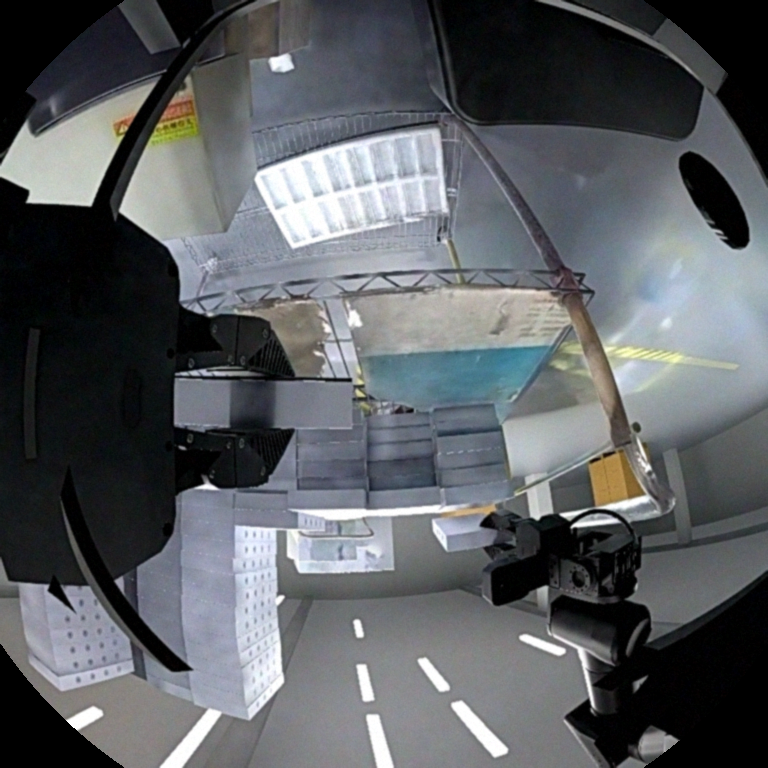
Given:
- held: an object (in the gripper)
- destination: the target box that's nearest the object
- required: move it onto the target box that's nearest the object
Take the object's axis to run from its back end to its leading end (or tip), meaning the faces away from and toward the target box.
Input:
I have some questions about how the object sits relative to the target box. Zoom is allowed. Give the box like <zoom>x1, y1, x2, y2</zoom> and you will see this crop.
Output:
<zoom>410, 450, 550, 590</zoom>
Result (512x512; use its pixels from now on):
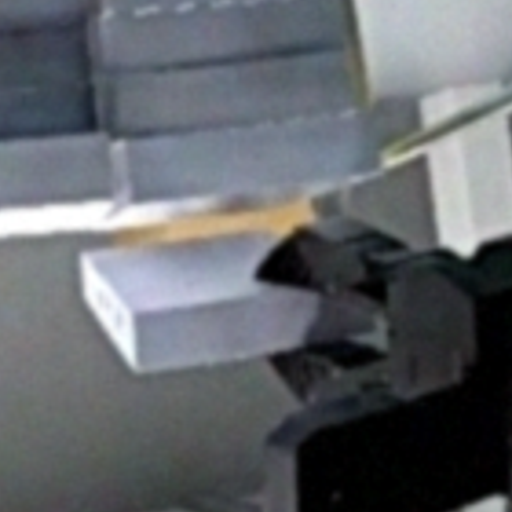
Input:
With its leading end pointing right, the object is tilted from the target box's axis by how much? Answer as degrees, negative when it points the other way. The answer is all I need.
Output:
1.0
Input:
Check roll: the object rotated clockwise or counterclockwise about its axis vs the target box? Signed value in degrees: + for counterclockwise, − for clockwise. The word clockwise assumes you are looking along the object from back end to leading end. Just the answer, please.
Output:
-1.4
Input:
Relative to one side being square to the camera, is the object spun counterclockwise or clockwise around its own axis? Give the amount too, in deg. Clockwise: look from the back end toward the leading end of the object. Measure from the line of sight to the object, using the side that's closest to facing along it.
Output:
Clockwise, 12.1 degrees
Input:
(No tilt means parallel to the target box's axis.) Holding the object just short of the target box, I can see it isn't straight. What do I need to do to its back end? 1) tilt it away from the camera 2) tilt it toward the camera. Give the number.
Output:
2
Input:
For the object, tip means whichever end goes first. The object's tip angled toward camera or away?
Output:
toward
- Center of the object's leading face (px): x=208, y=263
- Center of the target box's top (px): x=218, y=208
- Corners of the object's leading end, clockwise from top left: x=80, y=252, x=262, y=227, x=372, y=273, x=131, y=313
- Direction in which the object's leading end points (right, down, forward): [-0.08, -0.96, 0.27]
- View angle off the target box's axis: 86.9 degrees
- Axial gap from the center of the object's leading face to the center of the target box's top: 28 mm
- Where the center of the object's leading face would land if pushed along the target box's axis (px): x=203, y=212
